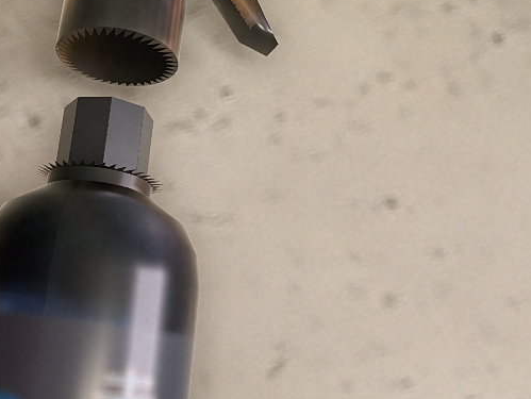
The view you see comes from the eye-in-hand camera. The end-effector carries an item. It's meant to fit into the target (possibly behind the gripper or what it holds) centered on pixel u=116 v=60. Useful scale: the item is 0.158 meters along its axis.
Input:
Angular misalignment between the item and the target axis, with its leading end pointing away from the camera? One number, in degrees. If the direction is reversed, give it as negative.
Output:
0

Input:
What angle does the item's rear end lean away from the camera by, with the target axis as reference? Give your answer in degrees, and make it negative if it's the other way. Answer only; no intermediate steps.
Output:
0

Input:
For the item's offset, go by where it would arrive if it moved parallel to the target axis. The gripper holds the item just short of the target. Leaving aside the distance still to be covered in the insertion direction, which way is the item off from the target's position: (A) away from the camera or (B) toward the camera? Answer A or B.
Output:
B

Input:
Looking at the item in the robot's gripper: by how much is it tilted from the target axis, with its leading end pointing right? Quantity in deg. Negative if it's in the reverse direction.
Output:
-1
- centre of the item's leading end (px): (109, 114)
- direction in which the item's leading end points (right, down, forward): [0.12, -0.97, 0.21]
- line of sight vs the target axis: 64 deg
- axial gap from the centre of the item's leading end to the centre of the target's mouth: 14.5 mm
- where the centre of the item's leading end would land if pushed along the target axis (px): (117, 57)
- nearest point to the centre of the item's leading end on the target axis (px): (108, 116)
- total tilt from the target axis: 1 deg
